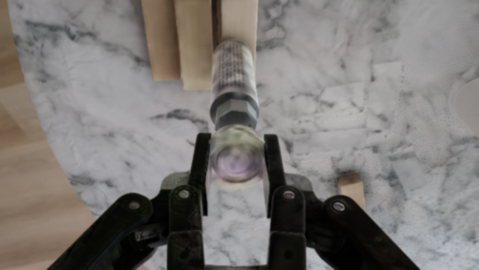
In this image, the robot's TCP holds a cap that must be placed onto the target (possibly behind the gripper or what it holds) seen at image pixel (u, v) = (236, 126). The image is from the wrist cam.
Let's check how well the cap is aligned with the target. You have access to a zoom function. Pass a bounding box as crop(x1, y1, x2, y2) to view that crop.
crop(180, 80, 290, 190)
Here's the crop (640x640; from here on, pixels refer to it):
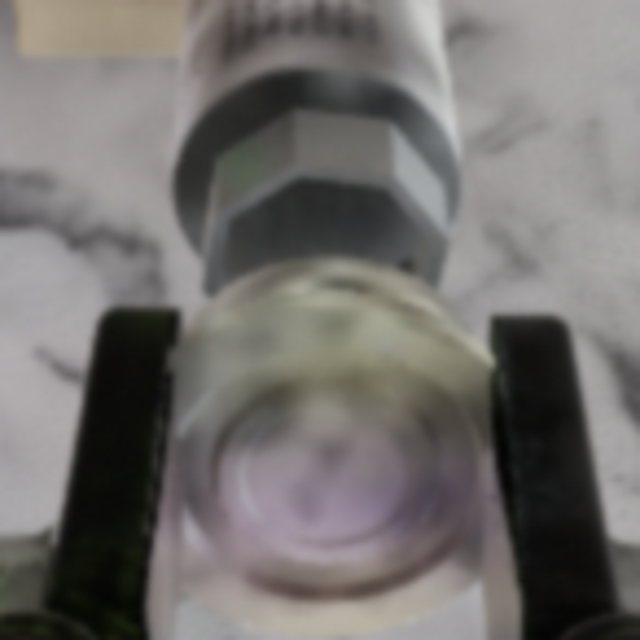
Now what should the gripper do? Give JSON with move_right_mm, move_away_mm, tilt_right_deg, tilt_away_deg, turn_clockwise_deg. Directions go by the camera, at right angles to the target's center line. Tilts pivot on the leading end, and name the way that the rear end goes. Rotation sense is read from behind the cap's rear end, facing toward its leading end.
{"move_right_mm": 0.3, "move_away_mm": -2.6, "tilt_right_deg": 1, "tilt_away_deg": 4, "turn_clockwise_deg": 0}
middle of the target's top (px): (325, 267)
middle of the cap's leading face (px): (327, 391)
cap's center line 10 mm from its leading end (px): (327, 460)
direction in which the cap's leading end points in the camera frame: [-0.01, -0.56, 0.83]
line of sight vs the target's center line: 36°
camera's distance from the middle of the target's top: 19.5 cm
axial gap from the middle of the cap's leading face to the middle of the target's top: 15.1 mm
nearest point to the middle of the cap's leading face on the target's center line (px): (330, 368)
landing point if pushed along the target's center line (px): (323, 289)
